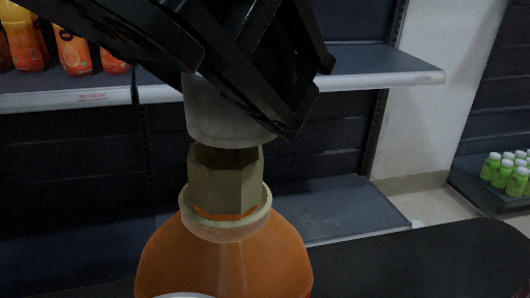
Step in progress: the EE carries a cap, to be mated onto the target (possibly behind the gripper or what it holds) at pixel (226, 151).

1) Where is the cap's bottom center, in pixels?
(236, 124)
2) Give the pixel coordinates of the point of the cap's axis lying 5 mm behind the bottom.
(235, 110)
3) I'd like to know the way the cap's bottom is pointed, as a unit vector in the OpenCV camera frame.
[0.00, 0.85, 0.52]
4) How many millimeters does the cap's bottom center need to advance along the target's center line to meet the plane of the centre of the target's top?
8.4 mm
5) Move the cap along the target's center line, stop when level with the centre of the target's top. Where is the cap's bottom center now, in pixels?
(236, 146)
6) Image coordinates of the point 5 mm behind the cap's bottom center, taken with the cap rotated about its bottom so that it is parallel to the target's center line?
(236, 110)
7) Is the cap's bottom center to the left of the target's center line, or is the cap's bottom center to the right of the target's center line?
Right
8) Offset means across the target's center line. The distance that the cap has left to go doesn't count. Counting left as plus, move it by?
3.4 mm
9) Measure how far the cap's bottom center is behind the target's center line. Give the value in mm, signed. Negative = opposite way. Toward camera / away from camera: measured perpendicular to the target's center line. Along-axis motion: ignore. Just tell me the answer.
3.8
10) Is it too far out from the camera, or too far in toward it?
Too far out from the camera, 3.8 mm.
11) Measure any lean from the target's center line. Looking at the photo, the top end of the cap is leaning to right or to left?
left
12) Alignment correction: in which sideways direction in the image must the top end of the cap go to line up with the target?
Right
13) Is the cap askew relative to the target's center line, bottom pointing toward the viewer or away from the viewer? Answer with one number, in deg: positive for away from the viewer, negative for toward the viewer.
1
